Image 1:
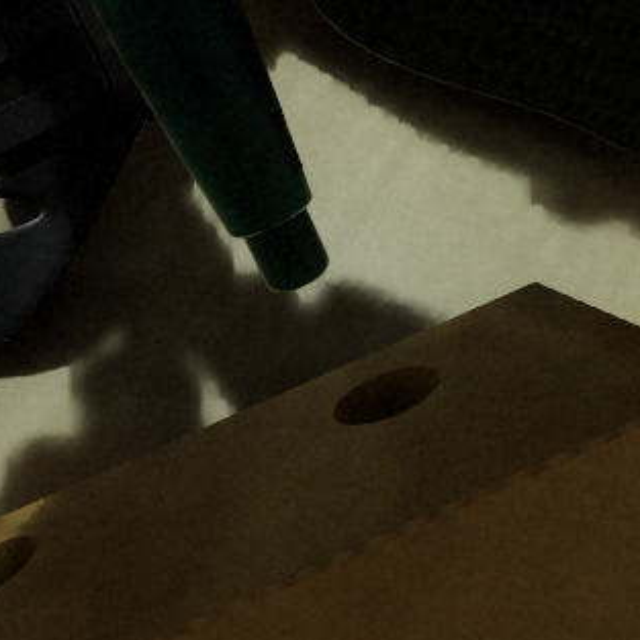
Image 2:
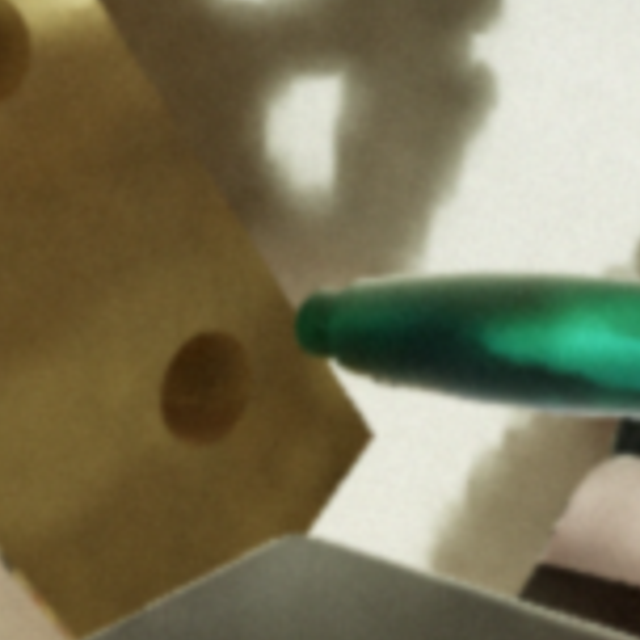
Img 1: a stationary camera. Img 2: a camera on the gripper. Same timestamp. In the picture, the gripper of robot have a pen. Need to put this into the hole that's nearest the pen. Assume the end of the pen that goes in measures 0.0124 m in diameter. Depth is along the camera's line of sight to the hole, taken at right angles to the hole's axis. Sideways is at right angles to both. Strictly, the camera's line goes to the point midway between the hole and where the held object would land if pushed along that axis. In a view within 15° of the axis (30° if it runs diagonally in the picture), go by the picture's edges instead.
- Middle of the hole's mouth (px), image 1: [385, 394]
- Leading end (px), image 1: [302, 280]
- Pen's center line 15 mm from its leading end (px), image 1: [242, 156]
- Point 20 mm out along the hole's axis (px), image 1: [319, 229]
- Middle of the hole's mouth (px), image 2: [207, 388]
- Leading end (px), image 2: [315, 323]
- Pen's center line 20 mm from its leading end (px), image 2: [435, 332]
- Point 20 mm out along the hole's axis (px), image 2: [322, 404]
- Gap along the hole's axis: 14 mm
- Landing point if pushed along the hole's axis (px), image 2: [237, 316]
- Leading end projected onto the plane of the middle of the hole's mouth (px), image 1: [347, 384]
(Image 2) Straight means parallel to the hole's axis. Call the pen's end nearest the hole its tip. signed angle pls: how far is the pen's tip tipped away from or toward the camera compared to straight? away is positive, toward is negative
+3°
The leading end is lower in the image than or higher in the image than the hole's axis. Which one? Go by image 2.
Higher
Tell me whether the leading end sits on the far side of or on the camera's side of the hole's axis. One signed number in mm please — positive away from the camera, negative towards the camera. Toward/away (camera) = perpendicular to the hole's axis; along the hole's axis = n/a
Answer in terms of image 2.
2
